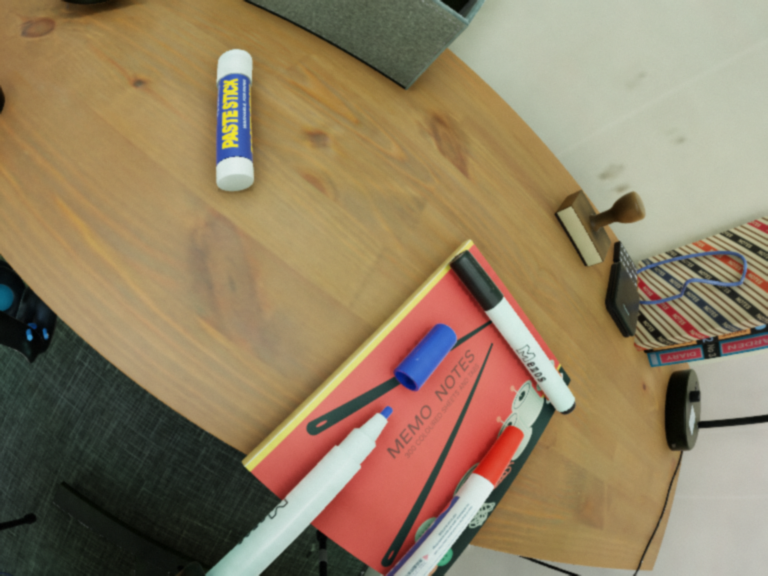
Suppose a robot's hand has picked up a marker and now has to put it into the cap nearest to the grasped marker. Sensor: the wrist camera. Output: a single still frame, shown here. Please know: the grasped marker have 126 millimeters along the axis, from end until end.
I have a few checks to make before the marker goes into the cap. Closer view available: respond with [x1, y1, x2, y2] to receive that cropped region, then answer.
[350, 350, 450, 450]
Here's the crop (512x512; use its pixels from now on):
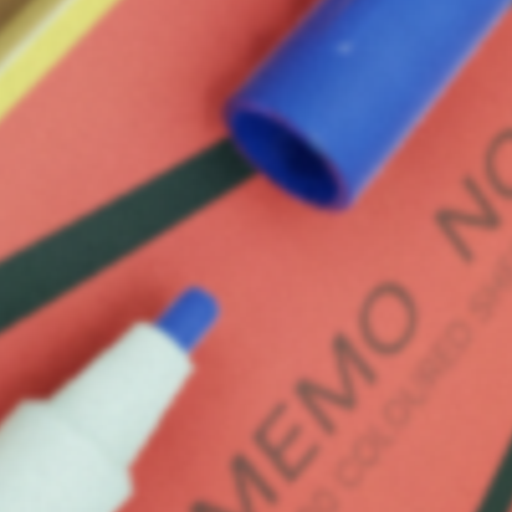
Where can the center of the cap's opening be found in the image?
[284, 157]
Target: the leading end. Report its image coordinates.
[207, 296]
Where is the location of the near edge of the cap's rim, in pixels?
[301, 137]
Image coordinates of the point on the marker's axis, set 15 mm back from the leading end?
[98, 422]
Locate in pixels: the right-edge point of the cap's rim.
[335, 200]
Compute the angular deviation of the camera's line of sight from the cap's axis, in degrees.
68
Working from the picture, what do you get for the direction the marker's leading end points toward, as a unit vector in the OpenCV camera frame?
[0.62, -0.59, 0.51]
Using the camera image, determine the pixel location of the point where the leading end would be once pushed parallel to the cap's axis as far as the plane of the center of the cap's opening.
[315, 173]
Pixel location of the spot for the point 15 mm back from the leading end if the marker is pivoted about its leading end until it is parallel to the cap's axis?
[95, 421]
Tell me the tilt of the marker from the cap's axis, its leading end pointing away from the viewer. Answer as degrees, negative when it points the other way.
0
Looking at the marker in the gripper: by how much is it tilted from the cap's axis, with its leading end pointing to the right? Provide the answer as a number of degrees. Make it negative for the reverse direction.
-1
